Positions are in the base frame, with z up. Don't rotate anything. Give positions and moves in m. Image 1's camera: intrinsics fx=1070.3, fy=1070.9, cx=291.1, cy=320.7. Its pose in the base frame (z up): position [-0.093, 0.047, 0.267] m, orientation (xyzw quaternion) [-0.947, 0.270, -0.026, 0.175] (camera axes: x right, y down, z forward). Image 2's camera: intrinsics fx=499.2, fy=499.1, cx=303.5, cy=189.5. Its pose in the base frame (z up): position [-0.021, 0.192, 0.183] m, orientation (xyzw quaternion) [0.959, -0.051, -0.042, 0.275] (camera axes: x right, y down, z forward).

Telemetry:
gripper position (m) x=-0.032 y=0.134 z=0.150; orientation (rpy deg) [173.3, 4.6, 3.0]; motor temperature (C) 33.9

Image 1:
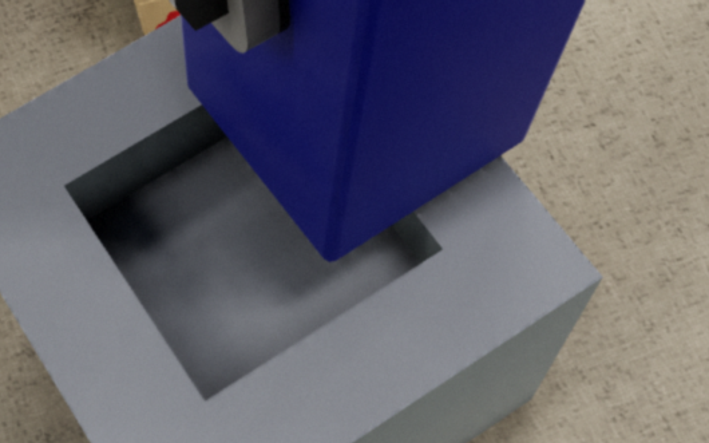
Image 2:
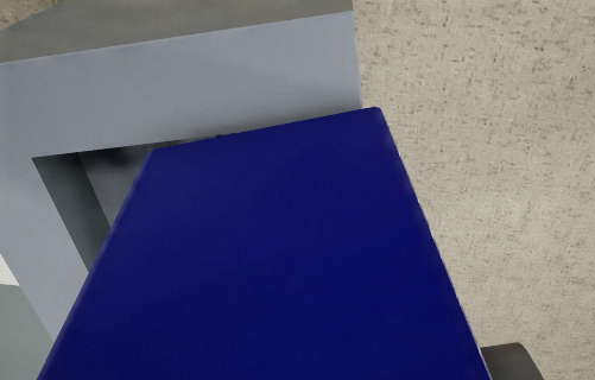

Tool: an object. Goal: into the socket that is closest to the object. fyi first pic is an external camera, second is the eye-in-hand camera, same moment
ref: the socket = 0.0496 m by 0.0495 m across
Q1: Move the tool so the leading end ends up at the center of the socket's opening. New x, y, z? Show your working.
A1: Now at x=-0.032 y=0.134 z=0.150
Move by x=-0.026 y=-0.006 z=-0.004
x: -0.032 - 0.026 = -0.058
y: 0.134 - 0.006 = 0.128
z: 0.150 - 0.004 = 0.146
Answer: x=-0.058 y=0.128 z=0.146
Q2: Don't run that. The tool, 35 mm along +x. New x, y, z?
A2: x=0.003 y=0.134 z=0.150
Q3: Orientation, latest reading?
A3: [173.3, 4.6, 3.0]
